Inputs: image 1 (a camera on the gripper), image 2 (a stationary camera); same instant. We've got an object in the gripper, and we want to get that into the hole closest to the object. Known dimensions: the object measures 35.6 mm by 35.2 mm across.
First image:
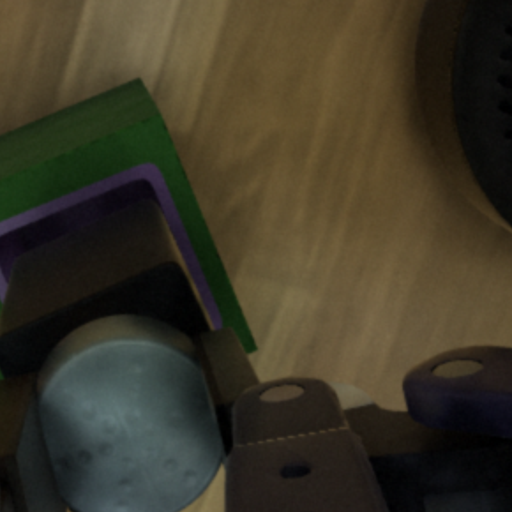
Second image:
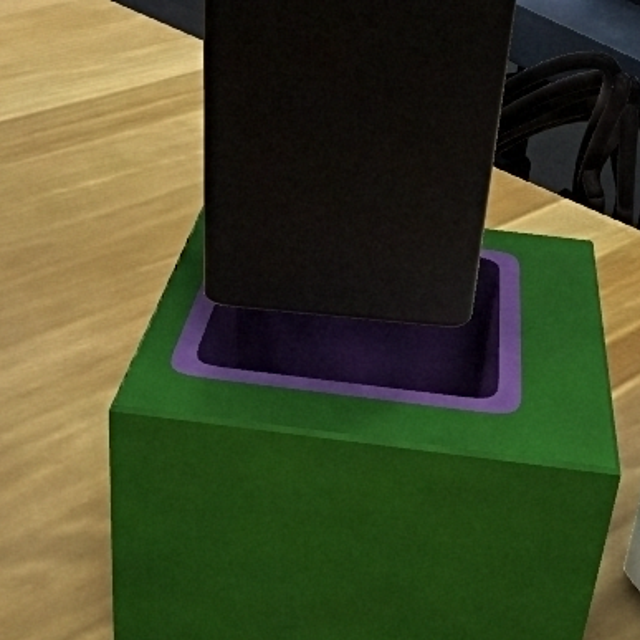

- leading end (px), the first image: (113, 294)
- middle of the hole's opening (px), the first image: (100, 283)
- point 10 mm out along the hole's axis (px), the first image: (102, 299)
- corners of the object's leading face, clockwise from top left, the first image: (9, 258), (153, 193), (216, 331), (74, 393)
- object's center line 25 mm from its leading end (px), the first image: (118, 336)
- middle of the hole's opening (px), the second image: (358, 307)
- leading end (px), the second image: (345, 254)
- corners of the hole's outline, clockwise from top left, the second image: (243, 230), (500, 259), (498, 401), (191, 363)
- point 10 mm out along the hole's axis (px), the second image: (364, 245)
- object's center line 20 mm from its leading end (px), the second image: (354, 124)
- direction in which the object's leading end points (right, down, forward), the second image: [-0.04, 0.81, 0.58]
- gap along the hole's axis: 7.9 mm
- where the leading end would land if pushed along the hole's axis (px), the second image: (341, 302)
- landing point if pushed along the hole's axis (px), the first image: (111, 281)
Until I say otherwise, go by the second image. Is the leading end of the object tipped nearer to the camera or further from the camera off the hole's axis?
further
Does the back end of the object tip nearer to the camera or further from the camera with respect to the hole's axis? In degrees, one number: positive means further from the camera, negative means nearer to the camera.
-4
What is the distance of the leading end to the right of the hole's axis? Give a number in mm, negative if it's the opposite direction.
-2.5
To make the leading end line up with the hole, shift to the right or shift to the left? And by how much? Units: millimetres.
2.5 mm right
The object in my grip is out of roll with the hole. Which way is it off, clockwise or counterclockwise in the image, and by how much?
Counterclockwise, by 2°.
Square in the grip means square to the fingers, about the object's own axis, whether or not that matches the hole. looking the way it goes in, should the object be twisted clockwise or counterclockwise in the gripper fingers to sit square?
clockwise
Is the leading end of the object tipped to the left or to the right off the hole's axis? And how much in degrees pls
1° right
